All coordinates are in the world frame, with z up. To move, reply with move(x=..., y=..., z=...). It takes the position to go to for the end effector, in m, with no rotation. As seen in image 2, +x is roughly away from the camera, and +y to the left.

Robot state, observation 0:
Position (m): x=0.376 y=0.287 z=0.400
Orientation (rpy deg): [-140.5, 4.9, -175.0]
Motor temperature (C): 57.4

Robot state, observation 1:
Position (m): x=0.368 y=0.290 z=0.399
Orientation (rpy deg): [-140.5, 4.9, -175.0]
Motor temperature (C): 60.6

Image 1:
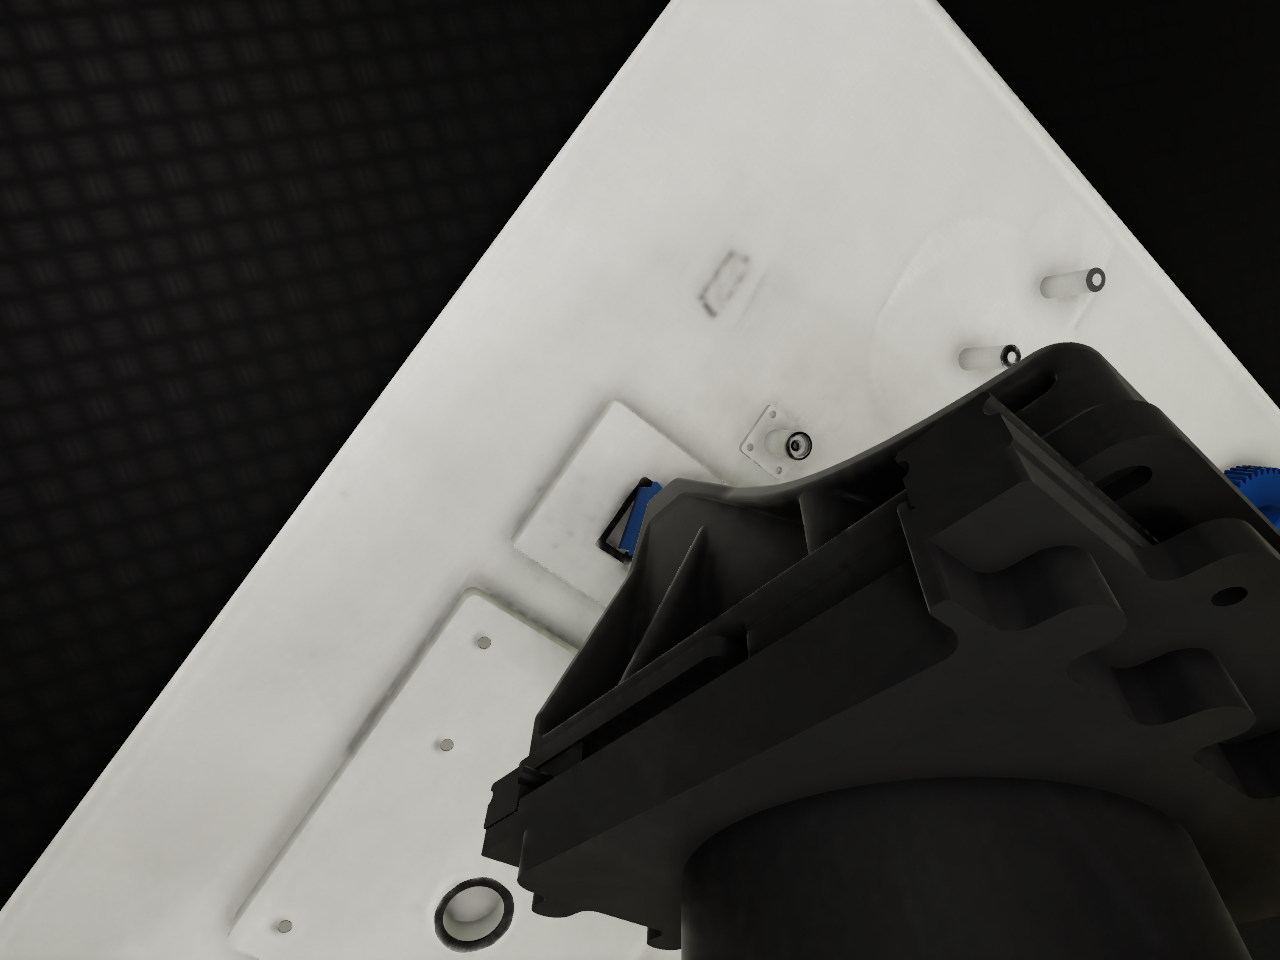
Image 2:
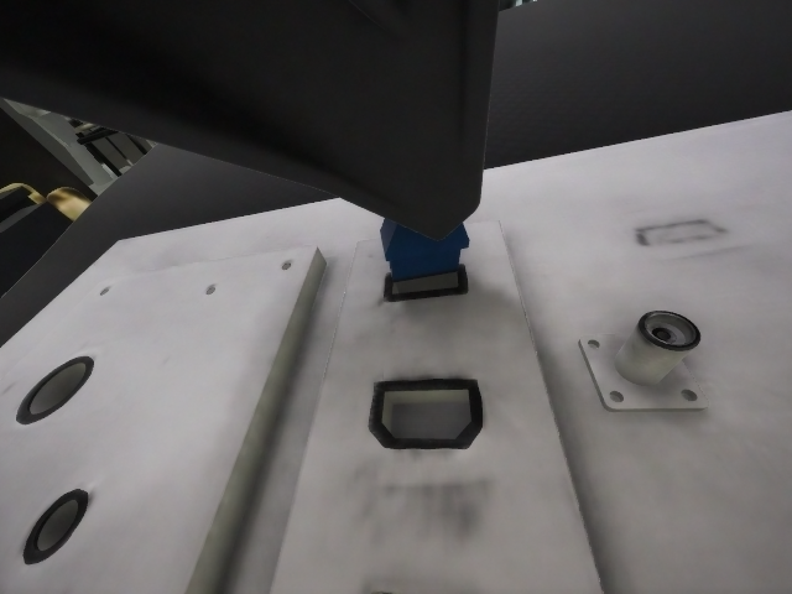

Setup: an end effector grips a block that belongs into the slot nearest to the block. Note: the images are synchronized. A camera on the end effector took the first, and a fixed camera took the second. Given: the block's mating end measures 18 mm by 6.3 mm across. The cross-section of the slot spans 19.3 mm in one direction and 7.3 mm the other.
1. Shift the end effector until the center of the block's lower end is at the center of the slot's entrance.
move(x=0.367, y=0.290, z=0.394)
